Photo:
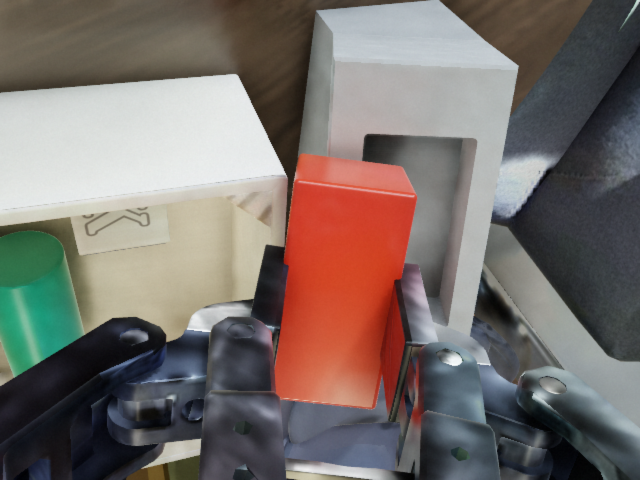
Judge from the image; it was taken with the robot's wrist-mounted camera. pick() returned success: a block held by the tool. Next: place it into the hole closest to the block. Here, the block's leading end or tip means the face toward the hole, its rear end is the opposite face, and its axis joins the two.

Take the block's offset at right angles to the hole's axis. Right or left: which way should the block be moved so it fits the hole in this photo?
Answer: right
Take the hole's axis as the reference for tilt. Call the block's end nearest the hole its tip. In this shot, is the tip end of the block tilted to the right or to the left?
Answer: It's tilted to the left.
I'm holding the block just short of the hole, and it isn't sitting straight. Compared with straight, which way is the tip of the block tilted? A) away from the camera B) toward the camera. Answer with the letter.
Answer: A
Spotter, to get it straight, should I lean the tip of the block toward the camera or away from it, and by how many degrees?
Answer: Toward the camera, 6.0°
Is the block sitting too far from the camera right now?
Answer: Yes
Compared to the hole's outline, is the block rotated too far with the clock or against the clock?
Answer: with
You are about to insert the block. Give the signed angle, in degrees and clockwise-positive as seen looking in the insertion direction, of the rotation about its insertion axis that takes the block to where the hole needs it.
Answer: -5.2°
